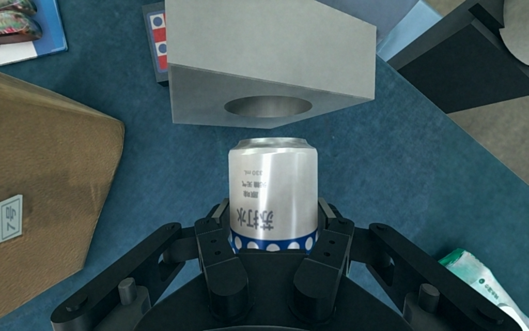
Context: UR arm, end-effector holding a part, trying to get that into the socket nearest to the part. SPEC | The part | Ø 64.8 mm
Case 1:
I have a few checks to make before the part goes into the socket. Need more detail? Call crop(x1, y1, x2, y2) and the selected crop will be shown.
crop(180, 30, 430, 280)
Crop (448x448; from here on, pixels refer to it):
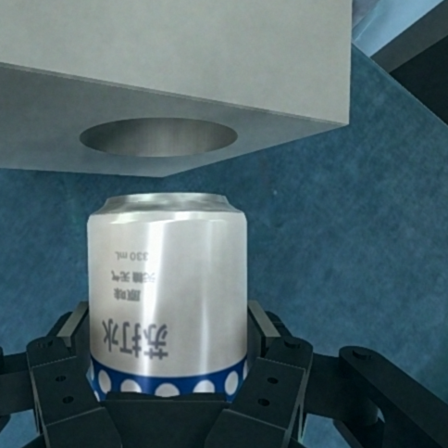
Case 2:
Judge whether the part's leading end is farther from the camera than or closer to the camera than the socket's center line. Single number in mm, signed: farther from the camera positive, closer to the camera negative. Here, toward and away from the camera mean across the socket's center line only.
-8.4
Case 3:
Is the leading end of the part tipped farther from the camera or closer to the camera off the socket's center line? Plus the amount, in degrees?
1° farther
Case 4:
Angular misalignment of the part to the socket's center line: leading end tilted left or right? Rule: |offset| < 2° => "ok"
ok
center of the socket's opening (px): [158, 141]
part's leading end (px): [165, 198]
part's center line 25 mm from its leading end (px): [166, 258]
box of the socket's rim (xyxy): [79, 117, 237, 156]
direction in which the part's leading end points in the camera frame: [-0.01, -1.00, -0.05]
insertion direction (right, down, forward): [-0.01, -1.00, -0.06]
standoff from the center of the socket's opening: 25.3 mm
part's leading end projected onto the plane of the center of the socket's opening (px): [165, 136]
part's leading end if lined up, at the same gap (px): [158, 199]
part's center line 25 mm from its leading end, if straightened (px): [166, 258]
